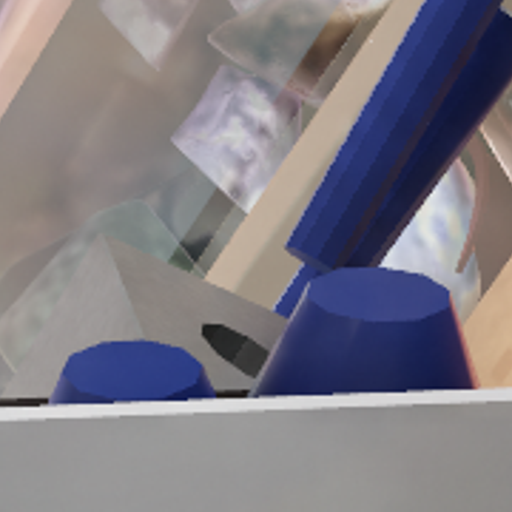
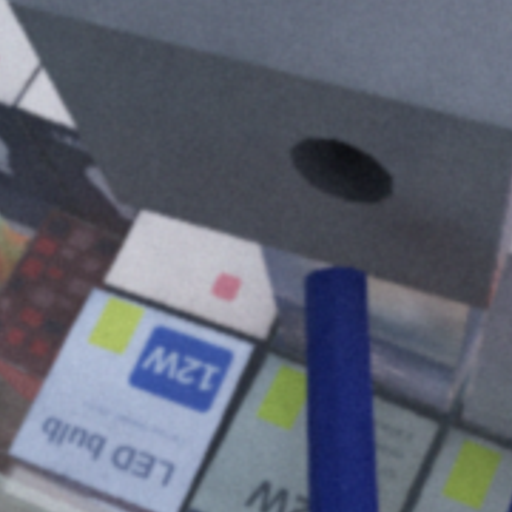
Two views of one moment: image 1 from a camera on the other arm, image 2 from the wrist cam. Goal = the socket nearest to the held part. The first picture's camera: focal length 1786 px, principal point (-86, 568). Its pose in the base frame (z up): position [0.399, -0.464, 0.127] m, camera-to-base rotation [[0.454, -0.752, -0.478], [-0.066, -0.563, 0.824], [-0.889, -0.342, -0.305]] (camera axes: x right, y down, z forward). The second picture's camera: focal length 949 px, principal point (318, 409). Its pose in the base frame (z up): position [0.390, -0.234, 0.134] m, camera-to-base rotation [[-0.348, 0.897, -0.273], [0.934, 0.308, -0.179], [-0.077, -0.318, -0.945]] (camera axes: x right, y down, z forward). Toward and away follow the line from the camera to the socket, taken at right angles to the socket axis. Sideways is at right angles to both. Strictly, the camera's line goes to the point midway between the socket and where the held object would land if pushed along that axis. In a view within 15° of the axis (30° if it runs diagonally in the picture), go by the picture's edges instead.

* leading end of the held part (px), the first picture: (310, 261)
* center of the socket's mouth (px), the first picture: (246, 354)
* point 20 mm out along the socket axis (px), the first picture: (335, 223)
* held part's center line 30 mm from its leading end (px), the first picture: (434, 49)
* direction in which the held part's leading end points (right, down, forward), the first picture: [-0.49, 0.86, 0.11]
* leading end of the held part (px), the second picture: (336, 277)
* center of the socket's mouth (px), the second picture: (341, 172)
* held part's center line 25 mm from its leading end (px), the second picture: (342, 476)
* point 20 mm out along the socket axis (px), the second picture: (285, 308)
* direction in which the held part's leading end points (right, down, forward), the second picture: [-0.03, -0.98, 0.21]
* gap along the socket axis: 13.3 mm
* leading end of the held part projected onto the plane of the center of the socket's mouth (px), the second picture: (371, 189)
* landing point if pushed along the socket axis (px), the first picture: (252, 346)

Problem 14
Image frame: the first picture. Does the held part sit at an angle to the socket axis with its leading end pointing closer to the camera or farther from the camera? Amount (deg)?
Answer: closer, 22 degrees

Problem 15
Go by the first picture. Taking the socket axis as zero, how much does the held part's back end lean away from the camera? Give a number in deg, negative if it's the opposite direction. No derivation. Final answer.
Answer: +22

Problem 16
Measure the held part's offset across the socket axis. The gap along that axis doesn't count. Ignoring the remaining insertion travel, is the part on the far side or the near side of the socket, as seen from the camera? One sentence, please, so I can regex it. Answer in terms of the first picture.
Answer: It is on the far side.

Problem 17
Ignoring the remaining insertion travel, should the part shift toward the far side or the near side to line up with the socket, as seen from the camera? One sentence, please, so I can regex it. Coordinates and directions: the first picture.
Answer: It should shift toward the near side.

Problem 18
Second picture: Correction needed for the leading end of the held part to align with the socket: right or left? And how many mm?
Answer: left, 4.4 mm

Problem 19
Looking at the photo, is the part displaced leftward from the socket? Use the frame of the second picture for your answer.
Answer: No
